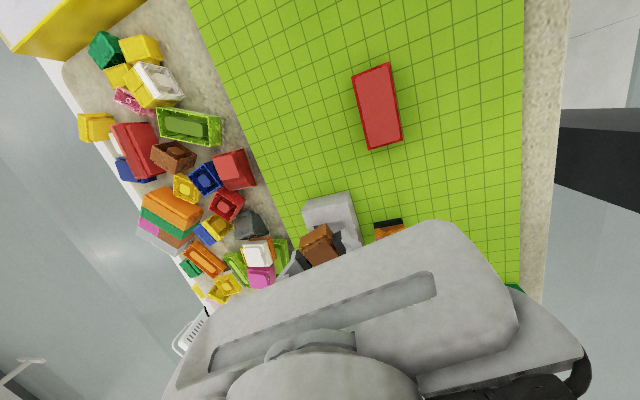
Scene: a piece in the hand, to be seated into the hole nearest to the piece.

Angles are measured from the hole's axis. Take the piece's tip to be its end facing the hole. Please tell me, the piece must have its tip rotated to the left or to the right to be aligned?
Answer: To the right.

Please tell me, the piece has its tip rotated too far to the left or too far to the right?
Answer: Too far to the left.

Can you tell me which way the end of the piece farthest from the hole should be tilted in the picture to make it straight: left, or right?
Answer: Left

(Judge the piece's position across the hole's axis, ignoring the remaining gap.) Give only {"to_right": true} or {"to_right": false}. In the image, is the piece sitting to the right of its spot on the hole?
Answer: {"to_right": false}

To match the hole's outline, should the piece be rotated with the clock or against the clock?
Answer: with

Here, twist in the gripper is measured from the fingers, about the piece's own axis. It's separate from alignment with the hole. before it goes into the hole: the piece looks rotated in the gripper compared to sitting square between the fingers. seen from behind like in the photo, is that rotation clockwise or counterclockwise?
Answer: counterclockwise

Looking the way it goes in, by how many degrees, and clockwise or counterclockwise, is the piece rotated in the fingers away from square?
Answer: It's rotated 6° counterclockwise away from square.
